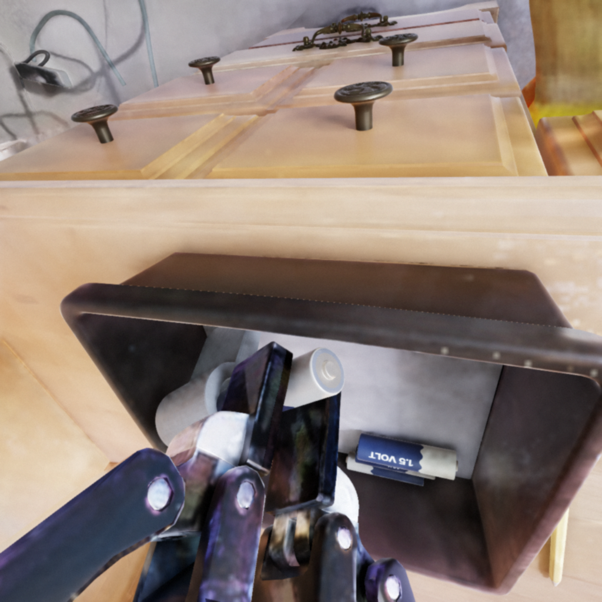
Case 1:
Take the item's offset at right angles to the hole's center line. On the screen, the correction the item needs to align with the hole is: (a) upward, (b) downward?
(a) upward

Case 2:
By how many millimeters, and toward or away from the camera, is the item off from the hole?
4.1 mm toward the camera.
